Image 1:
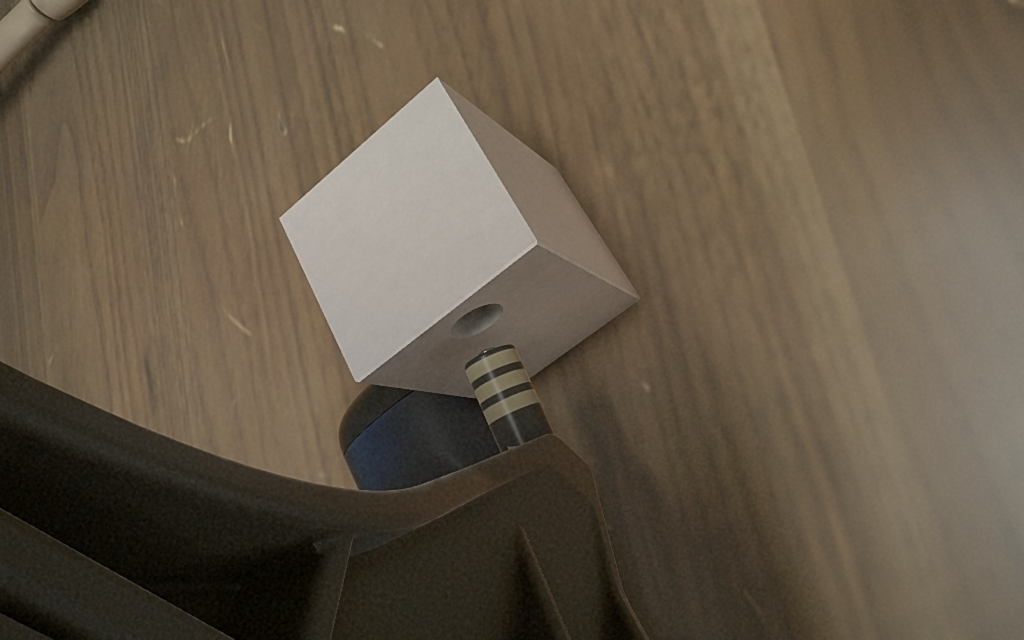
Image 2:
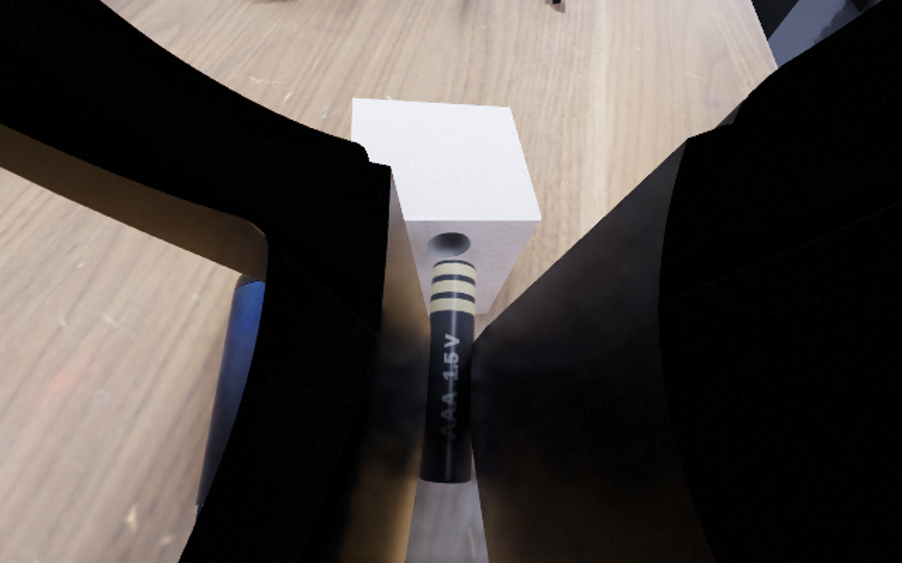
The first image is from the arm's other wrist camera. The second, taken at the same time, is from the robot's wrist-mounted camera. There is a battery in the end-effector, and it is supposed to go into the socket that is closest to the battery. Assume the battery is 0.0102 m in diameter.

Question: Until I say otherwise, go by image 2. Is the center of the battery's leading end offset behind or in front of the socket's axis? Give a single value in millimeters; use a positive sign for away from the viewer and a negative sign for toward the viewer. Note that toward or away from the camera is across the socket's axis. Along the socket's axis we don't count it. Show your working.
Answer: Image 2: leading end at (454, 264), socket at (448, 245)
Image 1: leading end at (486, 350), socket at (476, 321)
Let g be the gap along the axis, d the offset away from image 2's camera, and s the offset to the right in image 2
s ≈ 0.8 mm
In image 2 it looks 4.4 mm out along the axis: 0.83 g + 0.55 d = 4.4
In image 1 it looks -1.0 mm across the axis (right is positive): 0.54 d + 0.84 s = -1.0
Solving: g = 7.4 mm, d = -3.1 mm
Answer: -3.1
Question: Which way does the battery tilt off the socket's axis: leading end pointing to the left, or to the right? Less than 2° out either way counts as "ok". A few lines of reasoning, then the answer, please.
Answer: Leading end at (454, 264)
30 mm back along its center line: (448, 398)
If it were straight, that would be at (471, 395)
The difference has a component of 23.7 px to the left
At about 5.02 px/mm, that's 23.7 / 5.02 = 4.7 mm
Its back end leans asin(4.7 / 30) = 9° that way, so its leading end points to the right
Answer: right
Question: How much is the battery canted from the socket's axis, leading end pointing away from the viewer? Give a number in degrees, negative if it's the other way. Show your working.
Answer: If it were straight, the battery would be seen about 60° from end-on
It's seen about 65° from end-on
Its back end leans 65 - 60 = 5° away from the viewer, so its leading end points toward the viewer
Answer: -5
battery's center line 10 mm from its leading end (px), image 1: (508, 400)
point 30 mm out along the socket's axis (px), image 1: (551, 457)
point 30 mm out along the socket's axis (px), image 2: (463, 362)
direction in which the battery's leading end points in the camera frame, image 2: [0.04, -0.93, 0.37]
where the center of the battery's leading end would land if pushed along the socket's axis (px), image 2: (450, 238)
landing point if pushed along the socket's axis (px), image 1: (468, 318)
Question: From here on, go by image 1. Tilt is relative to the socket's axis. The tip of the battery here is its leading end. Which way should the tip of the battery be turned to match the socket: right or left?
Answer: Left
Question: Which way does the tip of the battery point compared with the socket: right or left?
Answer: Right
